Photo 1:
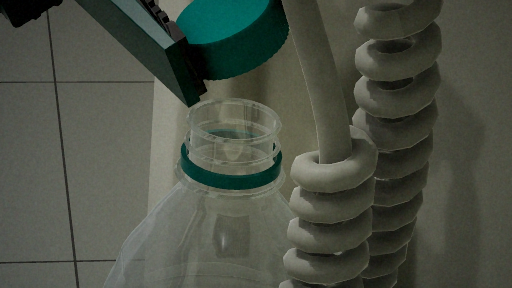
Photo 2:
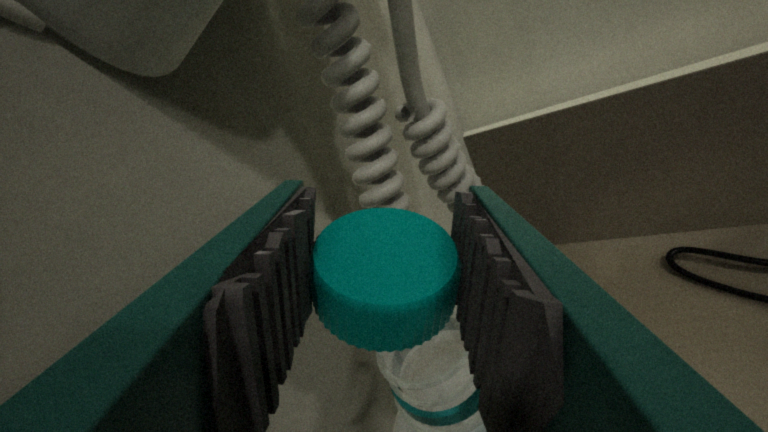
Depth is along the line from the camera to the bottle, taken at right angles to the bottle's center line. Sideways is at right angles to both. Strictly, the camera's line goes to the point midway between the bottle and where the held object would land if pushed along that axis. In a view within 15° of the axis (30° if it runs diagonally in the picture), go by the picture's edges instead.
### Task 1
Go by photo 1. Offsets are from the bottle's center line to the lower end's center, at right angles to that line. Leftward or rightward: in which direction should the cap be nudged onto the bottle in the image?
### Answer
Rightward

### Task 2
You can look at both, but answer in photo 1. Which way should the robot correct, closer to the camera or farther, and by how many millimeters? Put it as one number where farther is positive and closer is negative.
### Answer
-3.2 mm

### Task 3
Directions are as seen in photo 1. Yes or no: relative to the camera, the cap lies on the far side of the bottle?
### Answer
Yes

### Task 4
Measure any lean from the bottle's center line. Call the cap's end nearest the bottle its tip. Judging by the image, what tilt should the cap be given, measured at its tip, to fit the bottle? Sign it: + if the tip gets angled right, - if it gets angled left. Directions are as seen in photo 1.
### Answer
-26°

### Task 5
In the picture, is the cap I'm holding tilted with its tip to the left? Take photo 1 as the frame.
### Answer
No

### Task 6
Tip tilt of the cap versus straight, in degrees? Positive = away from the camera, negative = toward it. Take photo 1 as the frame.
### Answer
+9°

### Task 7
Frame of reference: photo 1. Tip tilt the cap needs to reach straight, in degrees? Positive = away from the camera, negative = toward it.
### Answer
-9°

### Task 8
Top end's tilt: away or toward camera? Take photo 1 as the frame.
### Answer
toward
